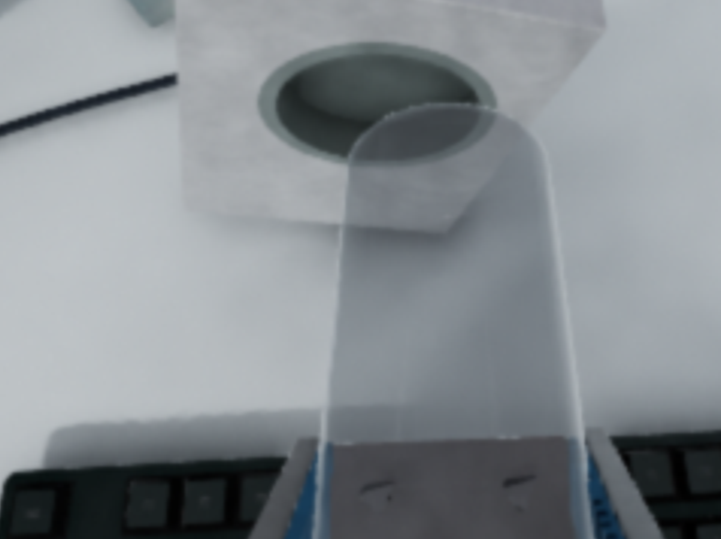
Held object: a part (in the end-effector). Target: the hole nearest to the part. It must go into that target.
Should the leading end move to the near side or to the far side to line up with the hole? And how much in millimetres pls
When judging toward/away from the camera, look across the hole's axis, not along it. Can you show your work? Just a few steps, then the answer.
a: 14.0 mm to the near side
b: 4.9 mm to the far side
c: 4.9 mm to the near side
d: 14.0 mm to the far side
Leading end at (448, 160), hole at (379, 114)
Gap along the axis ≈ 14.0 mm
Pushed straight in, it lands at (447, 121)
Its miss has a component of 7.9 px to the far side
Scale that way ≈ 1.62 px/mm
Offset = 7.9 / 1.62 = 4.9 mm
Final answer: c
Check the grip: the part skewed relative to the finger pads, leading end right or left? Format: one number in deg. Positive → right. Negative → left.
+1
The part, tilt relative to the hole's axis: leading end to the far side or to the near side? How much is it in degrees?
9 degrees to the far side
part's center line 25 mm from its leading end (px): (449, 228)
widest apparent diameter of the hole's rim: 204 px
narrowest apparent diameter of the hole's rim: 107 px
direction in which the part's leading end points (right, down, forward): [-0.02, -0.80, 0.61]
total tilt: 9 degrees
